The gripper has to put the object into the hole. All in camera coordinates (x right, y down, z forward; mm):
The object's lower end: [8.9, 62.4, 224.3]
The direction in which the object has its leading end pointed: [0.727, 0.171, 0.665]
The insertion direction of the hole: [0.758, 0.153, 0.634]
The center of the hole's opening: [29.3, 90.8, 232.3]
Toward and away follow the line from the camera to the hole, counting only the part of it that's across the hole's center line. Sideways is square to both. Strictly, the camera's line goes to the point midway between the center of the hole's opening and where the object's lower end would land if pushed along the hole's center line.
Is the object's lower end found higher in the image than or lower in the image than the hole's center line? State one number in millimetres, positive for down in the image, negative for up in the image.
-26
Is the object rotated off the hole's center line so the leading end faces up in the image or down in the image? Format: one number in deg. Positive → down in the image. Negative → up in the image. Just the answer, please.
+0.2
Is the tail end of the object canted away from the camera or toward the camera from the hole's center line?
Toward
